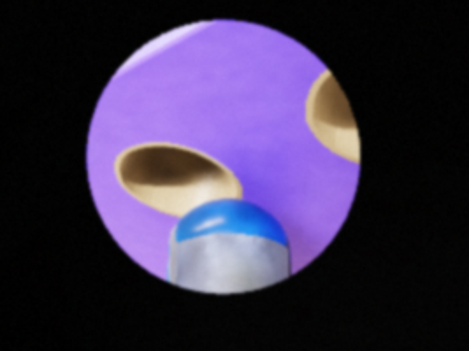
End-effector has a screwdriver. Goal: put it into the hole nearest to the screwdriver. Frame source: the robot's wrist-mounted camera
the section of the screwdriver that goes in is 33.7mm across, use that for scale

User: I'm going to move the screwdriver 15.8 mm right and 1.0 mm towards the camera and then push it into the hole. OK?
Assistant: Not yet. That move goes the wrong way. Swing the screwdriver's back end 11 degrees left, pivoting on its leading end. Move the screwdriver 15.8 mm left and 1.0 mm towards the camera. Then slide it straight in.
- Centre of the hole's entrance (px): (177, 184)
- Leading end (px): (228, 208)
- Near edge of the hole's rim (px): (183, 149)
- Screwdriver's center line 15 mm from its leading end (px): (228, 256)
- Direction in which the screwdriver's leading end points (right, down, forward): [-0.05, -0.82, 0.57]
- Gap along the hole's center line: 3.0 mm
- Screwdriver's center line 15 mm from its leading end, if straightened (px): (218, 254)
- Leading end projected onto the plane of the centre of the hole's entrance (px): (230, 199)
